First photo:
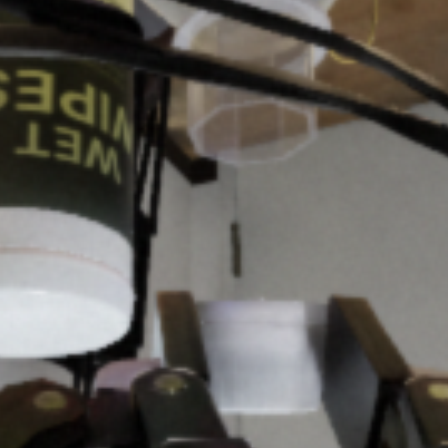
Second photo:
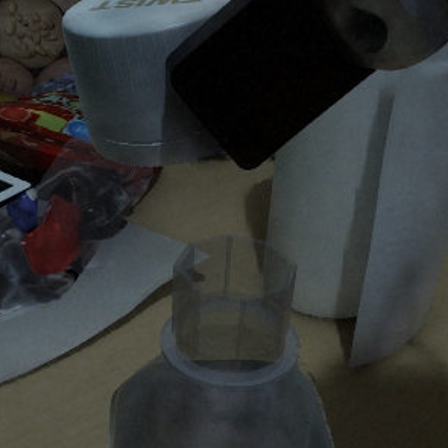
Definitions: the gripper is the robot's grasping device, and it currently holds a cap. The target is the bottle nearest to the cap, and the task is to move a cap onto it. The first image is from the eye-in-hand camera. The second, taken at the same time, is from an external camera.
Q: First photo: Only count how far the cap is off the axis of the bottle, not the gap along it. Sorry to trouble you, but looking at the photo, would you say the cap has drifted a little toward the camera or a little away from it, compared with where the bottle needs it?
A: away

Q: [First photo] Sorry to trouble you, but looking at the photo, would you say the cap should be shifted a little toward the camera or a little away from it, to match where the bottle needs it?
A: toward

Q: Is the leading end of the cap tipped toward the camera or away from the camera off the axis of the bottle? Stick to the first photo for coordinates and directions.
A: Toward

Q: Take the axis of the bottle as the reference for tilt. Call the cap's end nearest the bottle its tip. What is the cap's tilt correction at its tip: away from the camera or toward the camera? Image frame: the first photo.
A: The tip needs 14° away from the camera.

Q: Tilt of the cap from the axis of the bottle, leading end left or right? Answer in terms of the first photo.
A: Right

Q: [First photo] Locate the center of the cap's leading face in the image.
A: (249, 306)

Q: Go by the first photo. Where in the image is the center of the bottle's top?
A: (253, 134)

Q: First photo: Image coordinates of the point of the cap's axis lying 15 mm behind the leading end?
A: (248, 377)

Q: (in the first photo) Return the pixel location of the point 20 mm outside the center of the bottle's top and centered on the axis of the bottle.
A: (255, 226)

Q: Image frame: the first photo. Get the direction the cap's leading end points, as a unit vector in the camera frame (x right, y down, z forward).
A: [0.01, -1.00, -0.01]

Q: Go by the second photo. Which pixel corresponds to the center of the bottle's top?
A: (236, 265)

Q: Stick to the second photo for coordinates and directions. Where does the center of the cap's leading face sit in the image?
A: (177, 123)

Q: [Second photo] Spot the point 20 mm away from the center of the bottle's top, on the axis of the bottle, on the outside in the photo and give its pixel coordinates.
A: (243, 181)

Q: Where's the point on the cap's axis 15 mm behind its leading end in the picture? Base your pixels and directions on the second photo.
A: (158, 42)

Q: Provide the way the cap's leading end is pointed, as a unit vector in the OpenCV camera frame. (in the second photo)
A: [0.11, 0.77, 0.62]

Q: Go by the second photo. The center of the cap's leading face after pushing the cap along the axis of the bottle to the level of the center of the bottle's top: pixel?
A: (174, 270)

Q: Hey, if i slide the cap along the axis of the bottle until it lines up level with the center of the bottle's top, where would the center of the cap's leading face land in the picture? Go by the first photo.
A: (245, 166)
